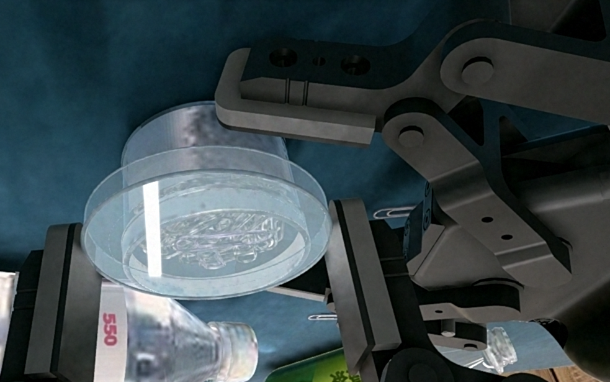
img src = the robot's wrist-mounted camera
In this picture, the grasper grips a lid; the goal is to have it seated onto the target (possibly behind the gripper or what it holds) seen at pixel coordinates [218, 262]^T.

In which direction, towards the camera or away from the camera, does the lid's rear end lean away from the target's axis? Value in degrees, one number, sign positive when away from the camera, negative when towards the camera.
-1
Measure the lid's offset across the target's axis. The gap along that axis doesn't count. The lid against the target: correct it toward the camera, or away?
away
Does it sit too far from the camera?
No.
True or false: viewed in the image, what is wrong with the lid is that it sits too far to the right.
False
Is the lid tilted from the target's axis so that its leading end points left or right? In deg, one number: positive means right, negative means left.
+3
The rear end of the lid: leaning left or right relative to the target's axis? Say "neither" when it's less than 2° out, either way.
left
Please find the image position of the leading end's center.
[207, 226]
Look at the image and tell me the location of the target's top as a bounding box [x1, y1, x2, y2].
[124, 208, 311, 300]
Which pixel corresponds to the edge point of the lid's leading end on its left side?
[89, 235]
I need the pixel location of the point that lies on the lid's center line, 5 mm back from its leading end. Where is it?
[208, 243]
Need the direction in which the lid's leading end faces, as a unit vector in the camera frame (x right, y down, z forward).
[-0.07, -0.87, 0.50]
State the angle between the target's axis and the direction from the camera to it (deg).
63
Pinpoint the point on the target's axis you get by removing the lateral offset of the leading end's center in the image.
[219, 268]
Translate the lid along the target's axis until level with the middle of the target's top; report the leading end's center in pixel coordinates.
[207, 220]
